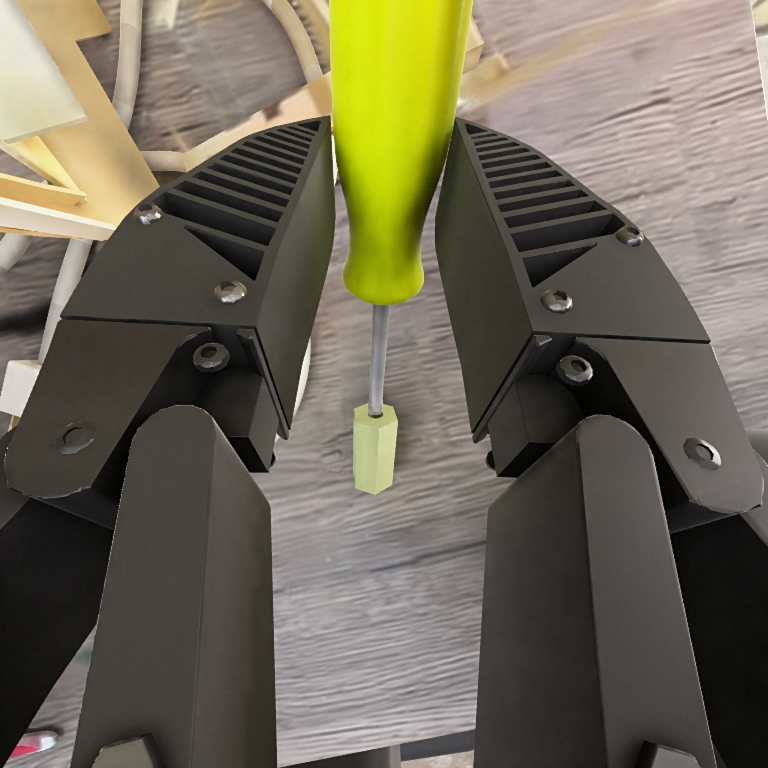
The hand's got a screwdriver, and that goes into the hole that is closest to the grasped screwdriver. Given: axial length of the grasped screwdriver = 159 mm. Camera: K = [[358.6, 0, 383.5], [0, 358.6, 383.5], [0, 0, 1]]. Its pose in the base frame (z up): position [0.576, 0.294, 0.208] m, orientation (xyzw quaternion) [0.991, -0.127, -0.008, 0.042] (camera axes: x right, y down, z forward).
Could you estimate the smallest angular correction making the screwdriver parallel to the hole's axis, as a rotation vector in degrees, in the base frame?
[-18, 6, 1]
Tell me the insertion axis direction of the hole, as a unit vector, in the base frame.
[-0.28, -0.85, -0.45]
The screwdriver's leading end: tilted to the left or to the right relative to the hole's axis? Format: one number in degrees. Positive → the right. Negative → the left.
-1
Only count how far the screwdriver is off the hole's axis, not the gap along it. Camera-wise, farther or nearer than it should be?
Nearer
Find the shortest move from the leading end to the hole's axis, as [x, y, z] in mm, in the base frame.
[0.4, 0.6, -1.4]
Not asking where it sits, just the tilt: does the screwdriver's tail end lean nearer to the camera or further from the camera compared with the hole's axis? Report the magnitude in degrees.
19° nearer
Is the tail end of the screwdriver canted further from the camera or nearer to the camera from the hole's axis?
Nearer
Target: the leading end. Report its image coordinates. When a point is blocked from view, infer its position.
[374, 414]
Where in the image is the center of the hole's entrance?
[375, 414]
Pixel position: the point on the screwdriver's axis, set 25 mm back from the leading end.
[377, 379]
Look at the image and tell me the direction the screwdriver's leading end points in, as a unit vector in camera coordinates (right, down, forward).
[-0.06, 0.63, 0.77]
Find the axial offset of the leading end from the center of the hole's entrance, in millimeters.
1
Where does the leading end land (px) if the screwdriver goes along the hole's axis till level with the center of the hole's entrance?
[374, 416]
